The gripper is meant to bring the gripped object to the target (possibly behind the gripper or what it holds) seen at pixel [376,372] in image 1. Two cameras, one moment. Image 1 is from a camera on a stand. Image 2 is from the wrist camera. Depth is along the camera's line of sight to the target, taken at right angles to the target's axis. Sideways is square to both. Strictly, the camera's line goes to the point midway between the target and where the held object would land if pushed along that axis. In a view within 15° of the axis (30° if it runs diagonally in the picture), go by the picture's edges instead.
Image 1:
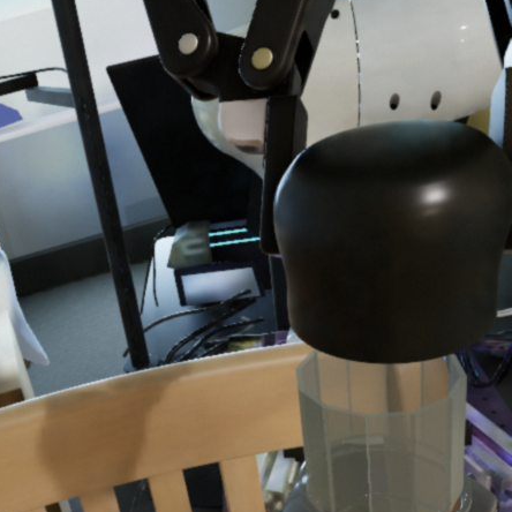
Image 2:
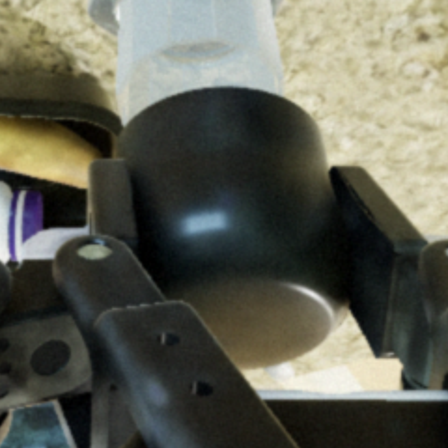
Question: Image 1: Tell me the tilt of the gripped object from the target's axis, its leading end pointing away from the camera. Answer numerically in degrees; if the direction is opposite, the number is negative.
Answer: 4.3
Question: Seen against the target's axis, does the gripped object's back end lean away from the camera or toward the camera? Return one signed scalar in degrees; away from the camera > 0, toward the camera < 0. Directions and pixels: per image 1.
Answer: -4.3
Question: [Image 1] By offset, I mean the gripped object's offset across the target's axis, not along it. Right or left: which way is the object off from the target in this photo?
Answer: It's off to the right.
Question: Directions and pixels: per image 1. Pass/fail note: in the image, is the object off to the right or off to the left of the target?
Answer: Off to the right
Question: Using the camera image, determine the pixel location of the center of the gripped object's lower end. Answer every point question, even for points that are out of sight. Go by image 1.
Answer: (386, 309)
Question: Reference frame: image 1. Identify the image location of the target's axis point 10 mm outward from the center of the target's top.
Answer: (374, 339)
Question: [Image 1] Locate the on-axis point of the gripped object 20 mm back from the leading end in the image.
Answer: (385, 236)
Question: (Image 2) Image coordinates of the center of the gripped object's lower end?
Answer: (217, 157)
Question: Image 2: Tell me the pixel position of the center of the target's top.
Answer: (200, 102)
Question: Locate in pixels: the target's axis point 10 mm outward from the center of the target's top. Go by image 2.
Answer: (202, 132)
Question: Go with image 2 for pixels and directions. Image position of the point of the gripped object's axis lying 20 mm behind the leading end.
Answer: (224, 234)
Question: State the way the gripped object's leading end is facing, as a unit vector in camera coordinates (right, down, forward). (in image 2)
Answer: [0.02, -0.74, 0.67]
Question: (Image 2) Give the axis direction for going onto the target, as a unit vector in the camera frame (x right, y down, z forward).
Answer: [0.04, -0.69, 0.73]
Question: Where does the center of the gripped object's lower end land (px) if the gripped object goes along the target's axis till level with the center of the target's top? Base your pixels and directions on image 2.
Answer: (212, 101)
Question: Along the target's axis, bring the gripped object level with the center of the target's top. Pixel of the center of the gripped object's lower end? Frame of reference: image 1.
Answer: (388, 370)
